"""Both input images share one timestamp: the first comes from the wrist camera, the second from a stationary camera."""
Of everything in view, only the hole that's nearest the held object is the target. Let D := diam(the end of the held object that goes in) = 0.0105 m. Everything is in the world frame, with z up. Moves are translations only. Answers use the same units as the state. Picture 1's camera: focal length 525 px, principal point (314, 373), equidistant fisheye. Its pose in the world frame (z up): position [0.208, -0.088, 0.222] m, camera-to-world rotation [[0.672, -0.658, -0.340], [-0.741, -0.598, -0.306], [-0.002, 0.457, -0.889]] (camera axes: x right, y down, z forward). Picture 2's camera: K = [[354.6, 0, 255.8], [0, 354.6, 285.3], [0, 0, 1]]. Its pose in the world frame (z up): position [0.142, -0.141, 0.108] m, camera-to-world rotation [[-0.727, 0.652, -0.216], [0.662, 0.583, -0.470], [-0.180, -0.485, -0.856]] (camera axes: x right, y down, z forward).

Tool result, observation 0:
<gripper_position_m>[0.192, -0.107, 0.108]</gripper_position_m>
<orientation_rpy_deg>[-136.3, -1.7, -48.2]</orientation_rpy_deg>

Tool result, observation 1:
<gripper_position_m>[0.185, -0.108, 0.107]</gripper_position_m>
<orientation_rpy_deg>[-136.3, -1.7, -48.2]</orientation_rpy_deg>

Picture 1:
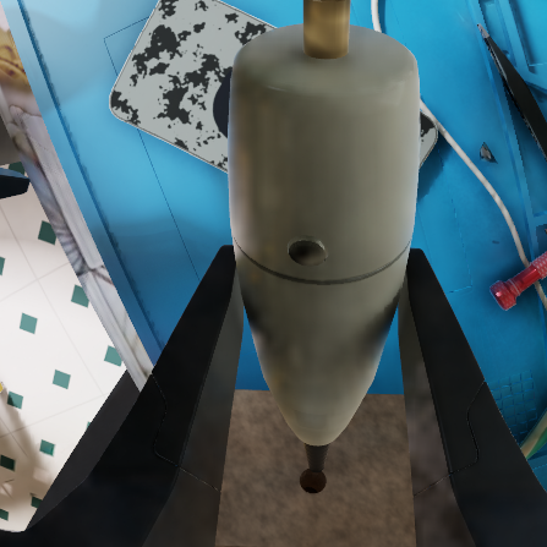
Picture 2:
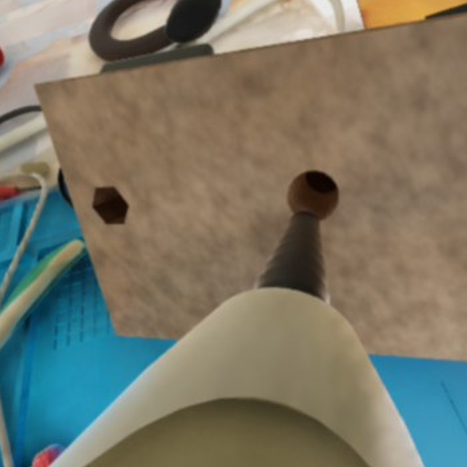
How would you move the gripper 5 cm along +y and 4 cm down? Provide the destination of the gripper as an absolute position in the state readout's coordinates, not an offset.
[0.185, -0.058, 0.067]

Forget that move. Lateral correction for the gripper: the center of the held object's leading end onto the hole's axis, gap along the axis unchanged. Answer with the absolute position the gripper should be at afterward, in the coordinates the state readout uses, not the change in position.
[0.183, -0.109, 0.110]
